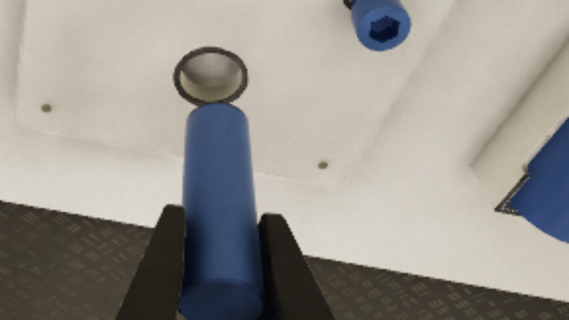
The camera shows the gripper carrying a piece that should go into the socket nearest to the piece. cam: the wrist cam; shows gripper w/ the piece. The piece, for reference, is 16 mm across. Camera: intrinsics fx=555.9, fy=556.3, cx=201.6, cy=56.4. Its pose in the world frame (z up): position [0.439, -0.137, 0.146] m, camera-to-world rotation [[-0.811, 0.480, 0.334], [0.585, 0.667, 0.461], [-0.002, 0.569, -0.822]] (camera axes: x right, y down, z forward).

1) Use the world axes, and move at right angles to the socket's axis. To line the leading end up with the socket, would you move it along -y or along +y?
+y
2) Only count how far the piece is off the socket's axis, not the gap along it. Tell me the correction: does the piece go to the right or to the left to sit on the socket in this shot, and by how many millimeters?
To the left, 1.3 millimeters
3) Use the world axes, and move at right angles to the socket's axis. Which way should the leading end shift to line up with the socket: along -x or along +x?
+x
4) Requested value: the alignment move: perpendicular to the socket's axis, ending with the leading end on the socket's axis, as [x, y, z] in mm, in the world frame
[3.2, 2.3, 0.0]
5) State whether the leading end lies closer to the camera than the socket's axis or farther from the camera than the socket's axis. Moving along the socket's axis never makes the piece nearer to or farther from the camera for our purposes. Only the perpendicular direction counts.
closer
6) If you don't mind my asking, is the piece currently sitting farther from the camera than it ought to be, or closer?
closer
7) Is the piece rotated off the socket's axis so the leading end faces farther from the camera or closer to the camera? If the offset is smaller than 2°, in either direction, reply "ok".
ok
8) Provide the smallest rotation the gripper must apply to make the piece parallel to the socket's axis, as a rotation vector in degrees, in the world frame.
[0, 0, 0]
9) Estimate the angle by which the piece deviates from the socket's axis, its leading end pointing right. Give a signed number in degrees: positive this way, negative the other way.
0
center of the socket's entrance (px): x=211, y=78
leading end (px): x=217, y=125
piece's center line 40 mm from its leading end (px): x=219, y=264
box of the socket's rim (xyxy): [179, 52, 242, 103]
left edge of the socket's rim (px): x=179, y=79
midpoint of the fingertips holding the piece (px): x=214, y=220
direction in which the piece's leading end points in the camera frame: [0.01, -0.57, 0.82]
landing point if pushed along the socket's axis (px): x=215, y=68
